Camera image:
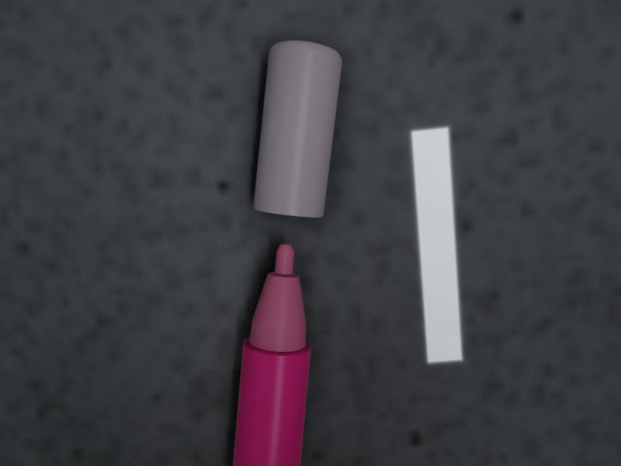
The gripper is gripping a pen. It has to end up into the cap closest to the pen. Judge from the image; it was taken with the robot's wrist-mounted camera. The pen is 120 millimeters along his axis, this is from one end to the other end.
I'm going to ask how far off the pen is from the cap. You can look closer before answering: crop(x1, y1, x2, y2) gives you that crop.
crop(180, 170, 350, 340)
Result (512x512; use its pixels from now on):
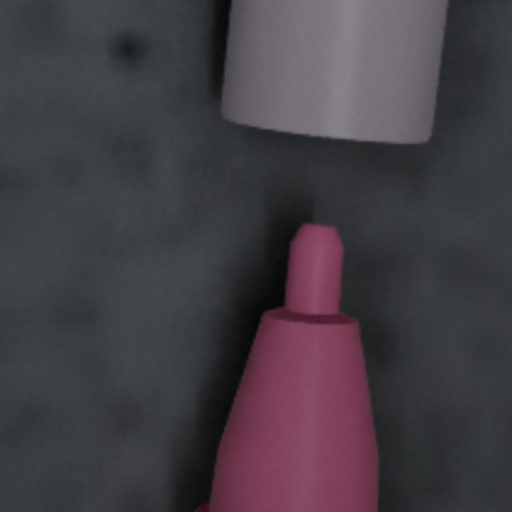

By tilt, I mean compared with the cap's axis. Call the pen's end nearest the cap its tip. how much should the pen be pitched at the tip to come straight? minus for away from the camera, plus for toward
+5°

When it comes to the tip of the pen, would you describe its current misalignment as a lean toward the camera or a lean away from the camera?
Away

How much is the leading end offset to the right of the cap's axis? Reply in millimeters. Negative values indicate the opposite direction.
0.3

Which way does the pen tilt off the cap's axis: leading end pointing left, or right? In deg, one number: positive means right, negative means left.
-1

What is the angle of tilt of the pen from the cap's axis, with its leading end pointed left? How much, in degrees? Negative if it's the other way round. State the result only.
1

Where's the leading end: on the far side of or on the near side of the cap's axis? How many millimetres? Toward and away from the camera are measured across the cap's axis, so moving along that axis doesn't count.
Hard to tell from this view: somewhere between 6.0 mm to the near side and 5.0 mm to the far side. A closer look or another angle would help.

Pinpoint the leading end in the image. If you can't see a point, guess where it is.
(318, 225)

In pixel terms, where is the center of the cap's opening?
(326, 128)

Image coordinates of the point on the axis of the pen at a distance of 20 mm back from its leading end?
(296, 486)

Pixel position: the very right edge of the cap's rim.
(419, 138)

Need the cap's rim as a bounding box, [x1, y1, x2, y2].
[232, 115, 418, 141]

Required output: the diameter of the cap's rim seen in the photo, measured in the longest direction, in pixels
187 px

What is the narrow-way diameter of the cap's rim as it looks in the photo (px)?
15 px

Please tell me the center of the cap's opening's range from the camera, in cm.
9.3 cm

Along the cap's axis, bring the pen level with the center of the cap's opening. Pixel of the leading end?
(329, 130)
